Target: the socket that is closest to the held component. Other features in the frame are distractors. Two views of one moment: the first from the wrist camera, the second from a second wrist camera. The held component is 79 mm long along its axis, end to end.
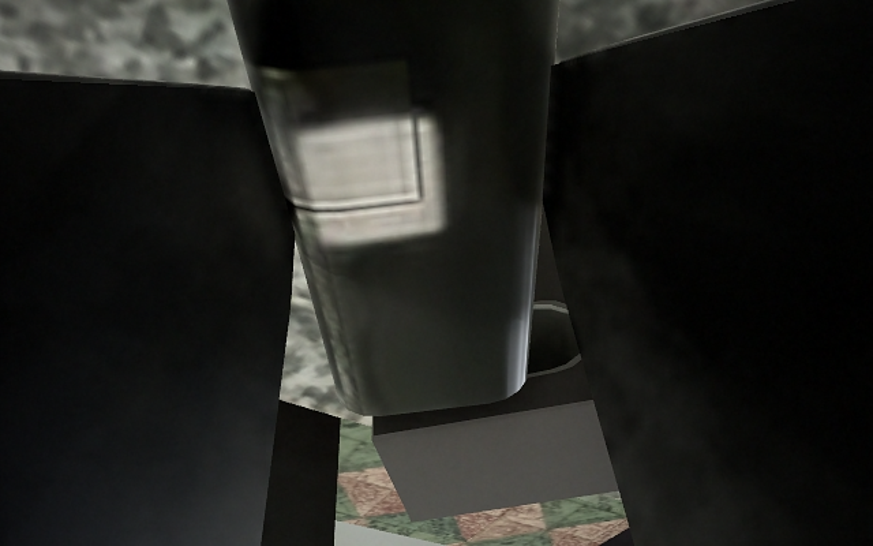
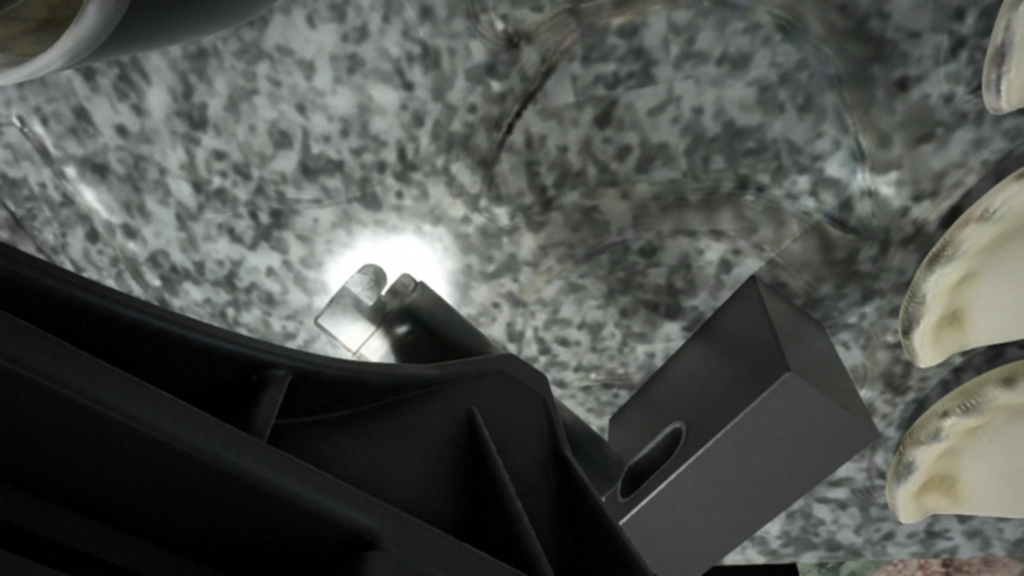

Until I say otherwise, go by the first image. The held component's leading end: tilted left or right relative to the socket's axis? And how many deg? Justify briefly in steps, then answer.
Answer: Leading end at [432, 375]
30 mm back along its center line: [413, 185]
If it were straight, that would be at [370, 188]
The difference has a component of 42.6 px right
At about 10.39 px/mm, that's 42.6 / 10.39 = 4.1 mm
Its back end leans asin(4.1 / 30) = 8° that way, so its leading end points left
Answer: Left, 8°
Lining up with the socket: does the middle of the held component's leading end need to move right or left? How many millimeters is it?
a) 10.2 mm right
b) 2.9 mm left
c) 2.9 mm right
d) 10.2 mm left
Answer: a
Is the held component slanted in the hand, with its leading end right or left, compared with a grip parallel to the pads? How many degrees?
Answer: Left, 1°
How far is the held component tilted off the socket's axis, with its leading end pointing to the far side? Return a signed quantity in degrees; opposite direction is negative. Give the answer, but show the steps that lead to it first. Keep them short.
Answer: If it were straight, the held component would be seen about 39° from end-on
It's seen about 37° from end-on
Its back end leans 39 - 37 = 2° to the near side, so its leading end points to the far side
Answer: 2
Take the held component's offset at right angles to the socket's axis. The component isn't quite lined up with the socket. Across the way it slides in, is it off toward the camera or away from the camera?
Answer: toward
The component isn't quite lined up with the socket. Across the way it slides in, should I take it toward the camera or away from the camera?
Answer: away
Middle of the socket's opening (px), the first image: [500, 343]
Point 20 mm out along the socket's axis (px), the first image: [480, 245]
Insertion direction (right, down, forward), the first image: [0.19, 0.71, 0.68]
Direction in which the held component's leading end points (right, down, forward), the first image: [0.06, 0.72, 0.70]
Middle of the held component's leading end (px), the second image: [594, 491]
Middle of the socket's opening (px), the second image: [650, 460]
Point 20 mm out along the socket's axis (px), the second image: [588, 418]
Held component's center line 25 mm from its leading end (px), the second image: [520, 429]
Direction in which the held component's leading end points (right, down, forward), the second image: [0.74, 0.65, 0.19]
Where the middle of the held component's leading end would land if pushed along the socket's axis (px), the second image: [628, 513]
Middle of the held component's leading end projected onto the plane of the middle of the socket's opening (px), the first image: [447, 421]
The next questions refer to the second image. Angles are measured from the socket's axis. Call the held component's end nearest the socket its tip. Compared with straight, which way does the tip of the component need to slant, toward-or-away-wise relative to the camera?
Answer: Toward the camera
